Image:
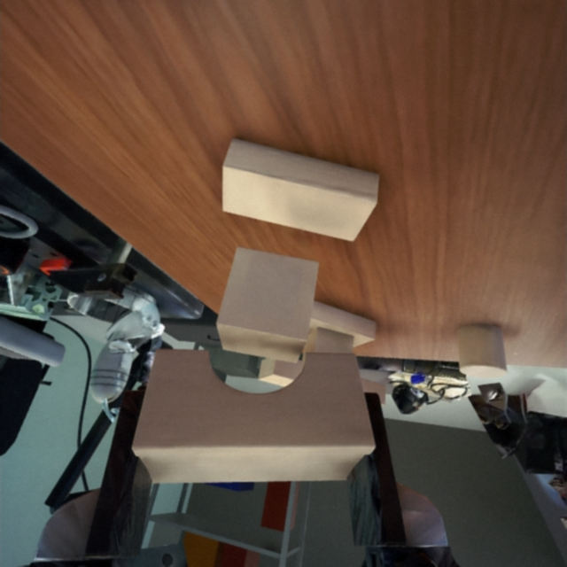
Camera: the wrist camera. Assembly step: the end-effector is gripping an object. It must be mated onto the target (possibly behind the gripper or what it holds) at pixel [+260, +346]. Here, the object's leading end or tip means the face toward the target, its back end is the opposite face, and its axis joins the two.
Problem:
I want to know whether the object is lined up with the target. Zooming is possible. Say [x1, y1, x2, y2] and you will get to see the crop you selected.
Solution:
[120, 277, 410, 567]
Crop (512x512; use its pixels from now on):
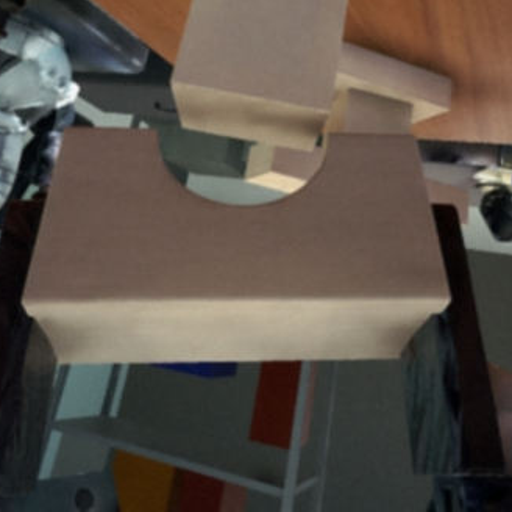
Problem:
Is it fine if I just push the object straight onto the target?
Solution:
Not yet. Swing the object's back end 10° to the left and 18° further from the camera, pivoting on its leading end. Move the object 0.5 mm to the left. Then push it straight on.
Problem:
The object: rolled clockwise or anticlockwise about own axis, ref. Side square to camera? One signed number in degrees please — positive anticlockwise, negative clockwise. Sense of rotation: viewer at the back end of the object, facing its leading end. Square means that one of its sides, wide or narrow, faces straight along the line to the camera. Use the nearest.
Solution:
-2
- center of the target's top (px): (248, 122)
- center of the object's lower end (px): (240, 171)
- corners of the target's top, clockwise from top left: (167, 82), (333, 114), (312, 154), (180, 128)
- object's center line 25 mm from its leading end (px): (238, 311)
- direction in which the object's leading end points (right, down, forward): [-0.04, -0.72, 0.69]
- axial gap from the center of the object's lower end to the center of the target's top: 9.6 mm
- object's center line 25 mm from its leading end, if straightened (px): (211, 317)
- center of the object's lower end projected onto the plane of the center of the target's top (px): (250, 122)
